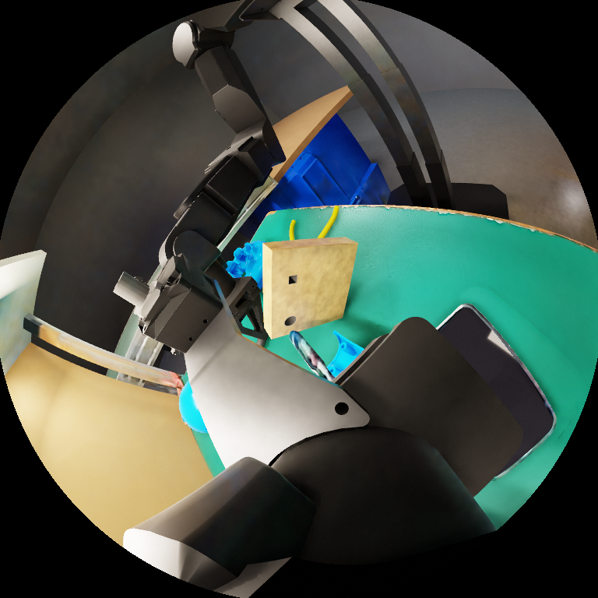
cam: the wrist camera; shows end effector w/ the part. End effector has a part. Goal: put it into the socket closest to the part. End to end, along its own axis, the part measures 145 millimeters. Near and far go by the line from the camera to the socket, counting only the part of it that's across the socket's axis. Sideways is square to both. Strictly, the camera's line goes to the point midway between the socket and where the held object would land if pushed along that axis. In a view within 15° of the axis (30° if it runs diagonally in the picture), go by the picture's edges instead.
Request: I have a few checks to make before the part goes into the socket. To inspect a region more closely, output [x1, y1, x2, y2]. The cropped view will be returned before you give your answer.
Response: [220, 290, 320, 390]
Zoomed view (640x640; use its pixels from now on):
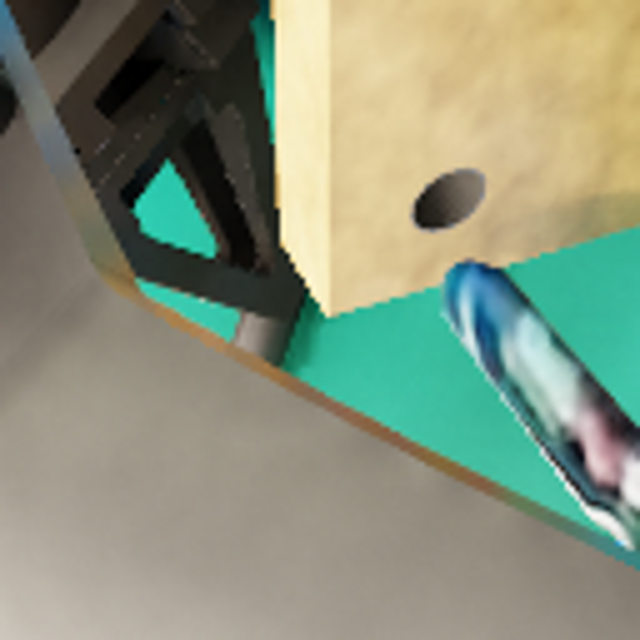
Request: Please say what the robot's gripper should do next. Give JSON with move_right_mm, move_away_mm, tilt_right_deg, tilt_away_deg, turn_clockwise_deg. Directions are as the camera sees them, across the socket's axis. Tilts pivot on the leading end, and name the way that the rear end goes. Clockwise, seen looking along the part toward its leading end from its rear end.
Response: {"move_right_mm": 5.9, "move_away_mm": -3.7, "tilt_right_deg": -1, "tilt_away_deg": 0, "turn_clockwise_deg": 0}
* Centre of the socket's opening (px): (449, 200)
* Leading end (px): (458, 272)
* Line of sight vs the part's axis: 49°
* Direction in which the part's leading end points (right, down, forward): [-0.48, -0.48, 0.73]
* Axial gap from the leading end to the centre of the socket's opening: 10.7 mm
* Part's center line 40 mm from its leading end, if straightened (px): (585, 441)
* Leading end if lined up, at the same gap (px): (478, 238)
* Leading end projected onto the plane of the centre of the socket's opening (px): (429, 234)
